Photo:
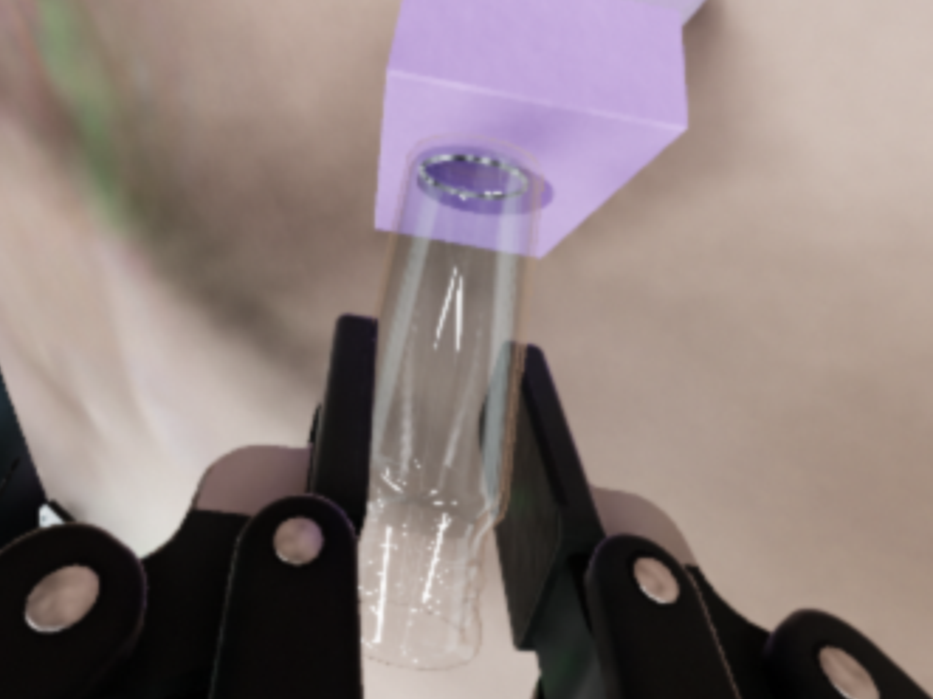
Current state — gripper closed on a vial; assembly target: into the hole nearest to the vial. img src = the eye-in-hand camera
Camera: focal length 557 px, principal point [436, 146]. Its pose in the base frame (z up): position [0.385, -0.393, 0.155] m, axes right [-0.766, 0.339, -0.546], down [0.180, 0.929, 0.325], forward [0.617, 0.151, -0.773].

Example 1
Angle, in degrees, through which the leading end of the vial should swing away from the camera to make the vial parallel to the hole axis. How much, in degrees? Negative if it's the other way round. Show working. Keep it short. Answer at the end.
If it were straight, the vial would be seen about 64° from end-on
It's seen about 68° from end-on
Its tail end leans 68 - 64 = 4° away from the camera, so its leading end points towards the camera
Final answer: +4
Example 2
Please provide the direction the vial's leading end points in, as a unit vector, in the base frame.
[-0.06, -0.73, -0.68]
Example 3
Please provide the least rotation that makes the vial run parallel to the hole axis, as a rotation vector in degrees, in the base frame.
[2, -3, 3]
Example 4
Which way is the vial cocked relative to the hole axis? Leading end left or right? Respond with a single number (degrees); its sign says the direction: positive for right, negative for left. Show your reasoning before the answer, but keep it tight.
Leading end at [476, 159]
50 mm back along its center line: [430, 443]
If it were straight, that would be at [440, 446]
The difference has a component of 10.8 px left
At about 6.34 px/mm, that's 10.8 / 6.34 = 1.7 mm
Its tail end leans asin(1.7 / 50) = 2° that way, so its leading end points right
Final answer: +2
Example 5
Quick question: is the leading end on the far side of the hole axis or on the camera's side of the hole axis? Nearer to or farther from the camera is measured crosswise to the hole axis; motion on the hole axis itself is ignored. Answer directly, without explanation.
Camera's side
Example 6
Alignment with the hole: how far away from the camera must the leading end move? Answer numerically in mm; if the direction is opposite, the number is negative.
+17.5
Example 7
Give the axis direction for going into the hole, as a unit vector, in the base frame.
[0.01, -0.70, -0.71]
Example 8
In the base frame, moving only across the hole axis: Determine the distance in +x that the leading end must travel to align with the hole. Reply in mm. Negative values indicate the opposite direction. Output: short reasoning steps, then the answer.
Move right ≈ 2.4 mm, along [-0.79, 0.43, -0.44]
Move away from the camera ≈ 17.5 mm, along [0.61, 0.57, -0.55]
x: 2.4 × -0.79 + 17.5 × 0.61 = 8.8 mm
Final answer: +8.8
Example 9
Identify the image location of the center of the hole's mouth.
[484, 189]
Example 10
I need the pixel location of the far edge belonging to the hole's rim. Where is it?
[481, 214]
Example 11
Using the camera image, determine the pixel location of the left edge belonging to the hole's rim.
[416, 181]
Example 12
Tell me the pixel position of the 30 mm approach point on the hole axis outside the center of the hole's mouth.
[468, 327]
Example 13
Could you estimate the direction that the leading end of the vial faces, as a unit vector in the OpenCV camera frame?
[0.18, -0.91, 0.38]
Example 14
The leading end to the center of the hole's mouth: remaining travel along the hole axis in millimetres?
1.2 mm
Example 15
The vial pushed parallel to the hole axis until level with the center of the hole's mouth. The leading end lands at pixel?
[476, 153]
